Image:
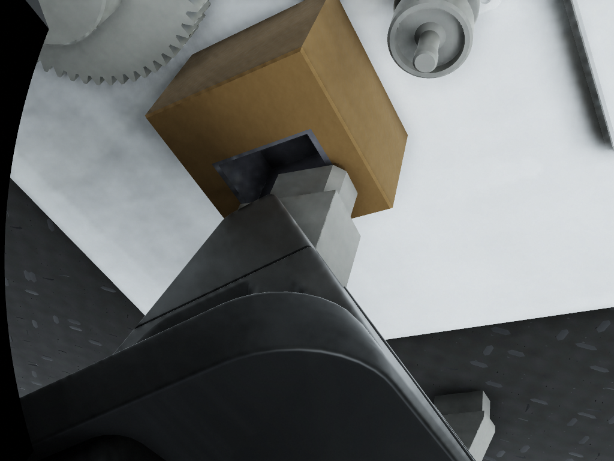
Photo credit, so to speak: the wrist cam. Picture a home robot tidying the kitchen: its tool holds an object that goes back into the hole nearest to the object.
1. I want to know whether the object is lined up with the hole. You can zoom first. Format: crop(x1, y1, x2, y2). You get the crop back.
crop(230, 30, 530, 330)
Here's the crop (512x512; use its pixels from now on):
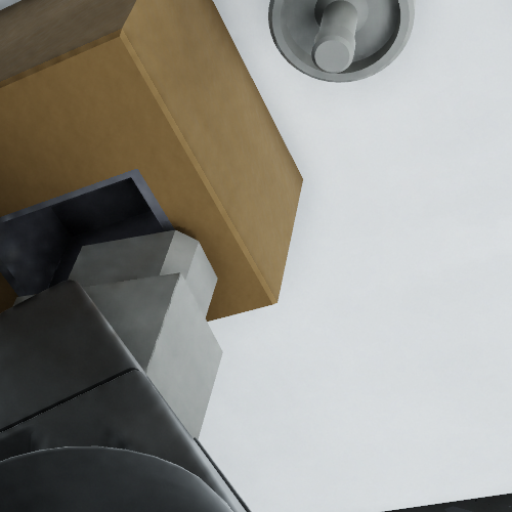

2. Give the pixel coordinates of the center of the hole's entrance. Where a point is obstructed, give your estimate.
(81, 248)

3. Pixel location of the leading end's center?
(142, 263)

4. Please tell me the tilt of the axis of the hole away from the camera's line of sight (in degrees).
42°

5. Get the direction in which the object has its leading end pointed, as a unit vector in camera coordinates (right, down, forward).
[0.27, -0.72, 0.64]

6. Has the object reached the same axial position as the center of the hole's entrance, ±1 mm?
yes

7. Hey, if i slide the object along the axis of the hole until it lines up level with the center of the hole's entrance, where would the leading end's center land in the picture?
(143, 258)

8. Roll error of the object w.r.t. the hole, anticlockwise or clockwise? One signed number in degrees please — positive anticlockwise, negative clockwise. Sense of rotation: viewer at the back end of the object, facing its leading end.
-6

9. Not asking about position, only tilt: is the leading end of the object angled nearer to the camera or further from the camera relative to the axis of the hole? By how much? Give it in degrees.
nearer, 5°

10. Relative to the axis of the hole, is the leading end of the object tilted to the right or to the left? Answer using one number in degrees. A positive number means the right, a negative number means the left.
0

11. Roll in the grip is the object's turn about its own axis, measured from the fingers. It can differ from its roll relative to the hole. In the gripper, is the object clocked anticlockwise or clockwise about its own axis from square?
clockwise
